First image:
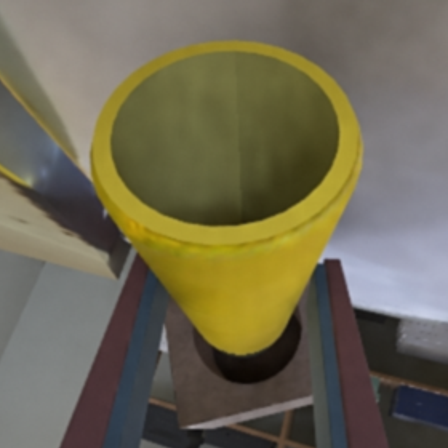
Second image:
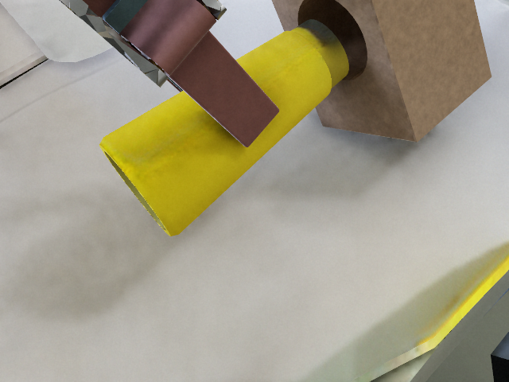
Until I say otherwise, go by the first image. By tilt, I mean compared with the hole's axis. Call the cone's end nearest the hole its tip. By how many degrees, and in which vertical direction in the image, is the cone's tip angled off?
5.7° down
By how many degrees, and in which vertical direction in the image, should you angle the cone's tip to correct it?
5.7° up
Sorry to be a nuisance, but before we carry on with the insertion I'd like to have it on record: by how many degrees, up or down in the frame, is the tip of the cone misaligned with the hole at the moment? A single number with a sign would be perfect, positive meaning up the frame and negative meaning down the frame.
-5.7°
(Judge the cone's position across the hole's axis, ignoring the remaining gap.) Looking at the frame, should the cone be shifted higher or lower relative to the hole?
Lower
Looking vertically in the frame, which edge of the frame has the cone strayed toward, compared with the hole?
The top edge
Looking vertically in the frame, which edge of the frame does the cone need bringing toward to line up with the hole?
The bottom edge
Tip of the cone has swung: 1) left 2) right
1
